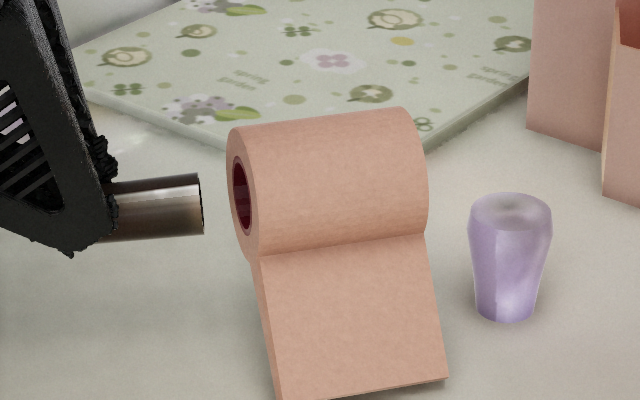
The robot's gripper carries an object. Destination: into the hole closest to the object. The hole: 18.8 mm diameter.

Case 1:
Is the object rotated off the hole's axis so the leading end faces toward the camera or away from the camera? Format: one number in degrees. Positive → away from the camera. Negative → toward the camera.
-13
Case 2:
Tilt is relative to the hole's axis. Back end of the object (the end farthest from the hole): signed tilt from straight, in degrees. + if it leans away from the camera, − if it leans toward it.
13°
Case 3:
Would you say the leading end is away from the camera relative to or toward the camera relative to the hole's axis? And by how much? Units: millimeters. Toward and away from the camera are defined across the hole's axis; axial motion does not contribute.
0 mm
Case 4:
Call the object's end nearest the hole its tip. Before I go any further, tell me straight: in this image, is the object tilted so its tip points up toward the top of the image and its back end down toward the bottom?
No
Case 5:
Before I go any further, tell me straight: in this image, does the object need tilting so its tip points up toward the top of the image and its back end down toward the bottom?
Yes
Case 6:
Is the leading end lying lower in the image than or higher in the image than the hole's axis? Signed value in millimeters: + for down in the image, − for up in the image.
0
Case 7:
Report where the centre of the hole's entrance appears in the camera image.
[241, 195]
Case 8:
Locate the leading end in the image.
[201, 203]
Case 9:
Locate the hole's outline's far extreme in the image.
[235, 196]
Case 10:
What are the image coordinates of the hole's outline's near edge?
[248, 194]
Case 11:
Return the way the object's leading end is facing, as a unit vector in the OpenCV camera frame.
[0.99, -0.11, 0.03]
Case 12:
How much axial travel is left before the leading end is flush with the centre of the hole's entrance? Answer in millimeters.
12 mm
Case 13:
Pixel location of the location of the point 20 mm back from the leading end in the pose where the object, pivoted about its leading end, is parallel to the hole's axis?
[129, 213]
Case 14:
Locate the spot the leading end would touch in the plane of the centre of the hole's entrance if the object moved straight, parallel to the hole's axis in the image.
[242, 197]
